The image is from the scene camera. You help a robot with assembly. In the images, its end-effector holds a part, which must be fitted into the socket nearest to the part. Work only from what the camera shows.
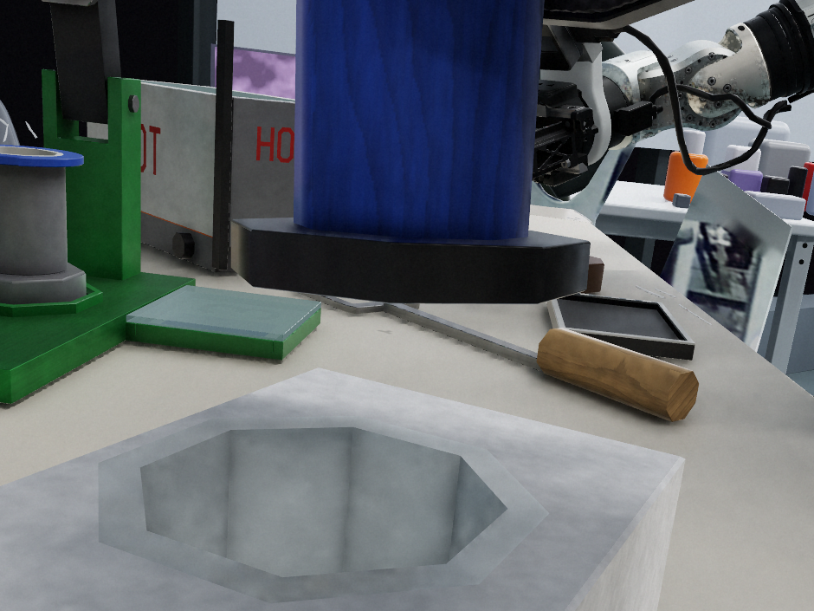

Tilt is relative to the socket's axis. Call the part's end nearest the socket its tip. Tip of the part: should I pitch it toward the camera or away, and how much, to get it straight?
Away, 4.8°
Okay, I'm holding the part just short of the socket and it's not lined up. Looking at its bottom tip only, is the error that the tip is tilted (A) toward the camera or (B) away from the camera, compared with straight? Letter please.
A
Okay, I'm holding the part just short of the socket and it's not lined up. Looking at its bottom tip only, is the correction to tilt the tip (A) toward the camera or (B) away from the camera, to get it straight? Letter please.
B
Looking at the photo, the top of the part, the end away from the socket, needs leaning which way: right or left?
right
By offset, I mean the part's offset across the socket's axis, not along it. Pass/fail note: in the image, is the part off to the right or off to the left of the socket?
Off to the right
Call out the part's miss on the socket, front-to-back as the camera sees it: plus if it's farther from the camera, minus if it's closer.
+5.3 mm
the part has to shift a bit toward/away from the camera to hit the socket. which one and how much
toward, 5.3 mm
